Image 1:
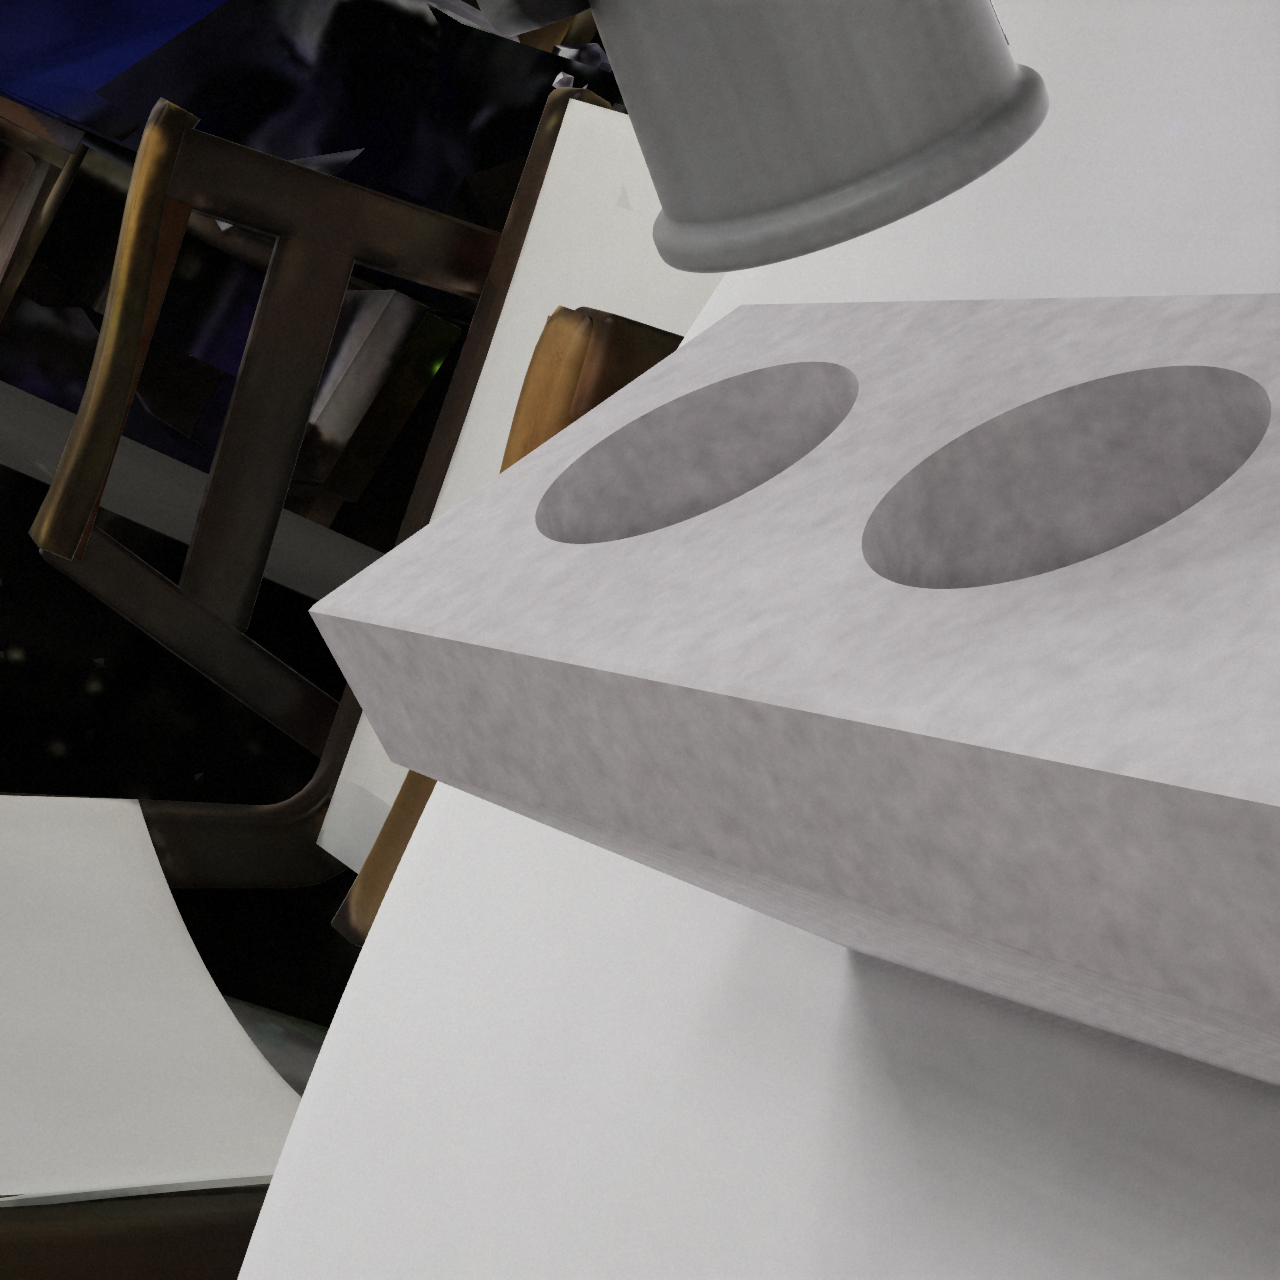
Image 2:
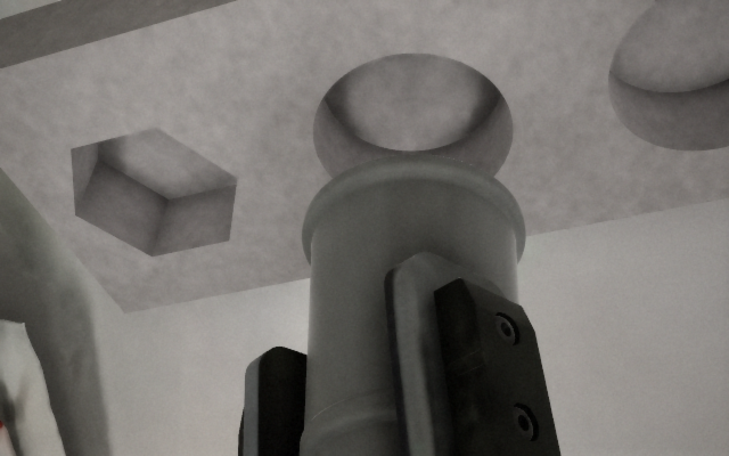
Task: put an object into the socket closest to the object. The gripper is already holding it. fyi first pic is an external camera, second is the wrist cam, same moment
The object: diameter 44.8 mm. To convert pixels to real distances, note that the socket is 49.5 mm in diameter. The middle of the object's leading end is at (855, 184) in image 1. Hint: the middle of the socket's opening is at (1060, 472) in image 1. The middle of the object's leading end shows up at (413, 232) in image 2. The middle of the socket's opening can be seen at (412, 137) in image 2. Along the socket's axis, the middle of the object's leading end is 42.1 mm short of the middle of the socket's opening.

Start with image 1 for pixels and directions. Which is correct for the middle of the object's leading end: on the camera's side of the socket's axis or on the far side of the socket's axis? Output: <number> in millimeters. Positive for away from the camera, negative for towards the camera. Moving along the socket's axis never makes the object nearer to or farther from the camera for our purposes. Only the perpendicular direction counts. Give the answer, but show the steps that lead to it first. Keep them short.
Image 1: leading end at (855, 184), socket at (1060, 472)
Image 2: leading end at (413, 232), socket at (412, 137)
Let g be the gap along the axis, d the offset away from image 1's camera, and s the offset to the right in image 1
s ≈ -9.1 mm
In image 1 it looks 37.2 mm out along the axis: 0.92 g + 0.39 d + 0.01 s = 37.2
In image 2 it looks 0.0 mm across the axis (right is positive): 0.92 d - 0.39 s = 0.0
Solving: g = 42.2 mm, d = -3.9 mm
Answer: -3.9
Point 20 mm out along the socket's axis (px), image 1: (1000, 320)
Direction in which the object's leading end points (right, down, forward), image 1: [0.39, 0.83, 0.39]
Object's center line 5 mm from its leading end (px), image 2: (413, 250)
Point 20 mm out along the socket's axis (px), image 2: (412, 193)
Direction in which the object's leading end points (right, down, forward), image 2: [0.04, -0.72, 0.69]
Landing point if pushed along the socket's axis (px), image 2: (411, 105)
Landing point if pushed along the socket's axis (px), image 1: (991, 514)
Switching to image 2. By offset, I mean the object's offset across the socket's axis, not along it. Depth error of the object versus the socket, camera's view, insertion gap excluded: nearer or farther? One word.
nearer
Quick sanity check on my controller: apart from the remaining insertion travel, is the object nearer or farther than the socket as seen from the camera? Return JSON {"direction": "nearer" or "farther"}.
{"direction": "nearer"}
